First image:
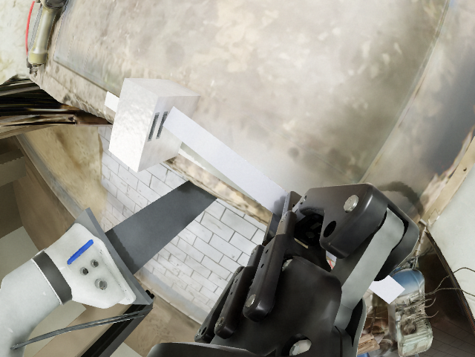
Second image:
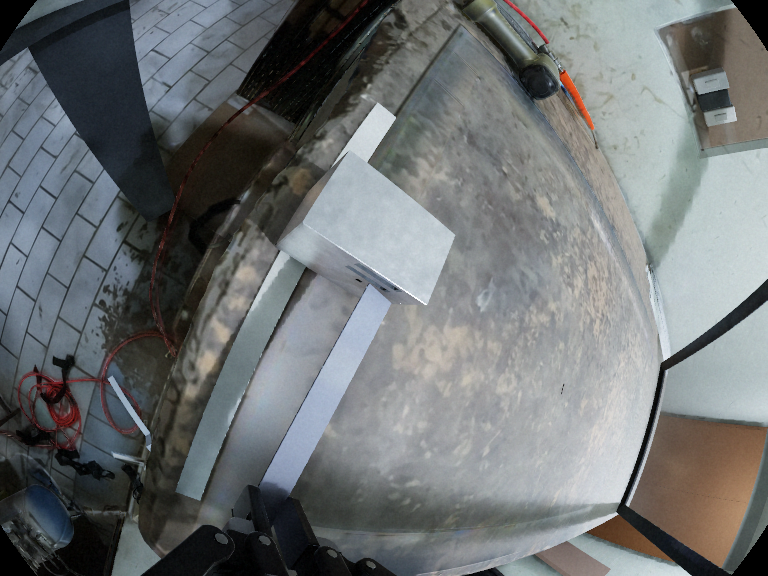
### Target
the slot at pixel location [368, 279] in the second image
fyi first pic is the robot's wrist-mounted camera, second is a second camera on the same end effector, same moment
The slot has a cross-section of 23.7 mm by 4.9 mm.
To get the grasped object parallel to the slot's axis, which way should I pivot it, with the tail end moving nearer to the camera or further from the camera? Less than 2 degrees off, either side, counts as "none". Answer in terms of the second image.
Further

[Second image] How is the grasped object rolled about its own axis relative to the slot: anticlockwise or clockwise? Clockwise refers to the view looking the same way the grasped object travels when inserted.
Clockwise

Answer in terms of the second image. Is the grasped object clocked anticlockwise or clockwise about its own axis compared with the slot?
Clockwise

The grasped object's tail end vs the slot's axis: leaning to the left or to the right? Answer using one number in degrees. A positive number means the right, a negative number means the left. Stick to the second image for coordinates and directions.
-3.1

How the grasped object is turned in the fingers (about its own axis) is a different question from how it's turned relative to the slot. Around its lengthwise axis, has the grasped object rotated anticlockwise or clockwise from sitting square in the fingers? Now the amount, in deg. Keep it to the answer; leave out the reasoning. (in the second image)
Clockwise, 11.0 degrees

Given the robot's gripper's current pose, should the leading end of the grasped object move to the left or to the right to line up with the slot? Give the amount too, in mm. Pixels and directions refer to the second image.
Left, 9.1 mm

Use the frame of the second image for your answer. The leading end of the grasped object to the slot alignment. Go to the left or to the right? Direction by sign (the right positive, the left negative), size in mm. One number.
-9.1

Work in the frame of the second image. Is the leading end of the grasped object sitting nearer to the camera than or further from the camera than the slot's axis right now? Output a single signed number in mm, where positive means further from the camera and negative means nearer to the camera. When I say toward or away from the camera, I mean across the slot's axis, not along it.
+5.5

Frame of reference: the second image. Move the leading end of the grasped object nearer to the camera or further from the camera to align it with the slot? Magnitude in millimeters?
Nearer, 5.5 mm
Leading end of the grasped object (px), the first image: [168, 116]
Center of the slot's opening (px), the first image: [161, 125]
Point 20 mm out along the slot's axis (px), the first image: [177, 135]
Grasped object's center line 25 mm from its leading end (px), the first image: [187, 131]
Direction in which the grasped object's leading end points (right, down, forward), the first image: [-0.78, -0.61, 0.15]
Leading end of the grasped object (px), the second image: [380, 293]
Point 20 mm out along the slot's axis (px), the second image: [351, 313]
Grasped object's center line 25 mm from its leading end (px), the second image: [358, 333]
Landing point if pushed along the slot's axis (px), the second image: [382, 289]
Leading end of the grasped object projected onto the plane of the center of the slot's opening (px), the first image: [165, 114]

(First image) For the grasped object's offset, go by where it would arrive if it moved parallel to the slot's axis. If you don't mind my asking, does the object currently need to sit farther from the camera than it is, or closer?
farther
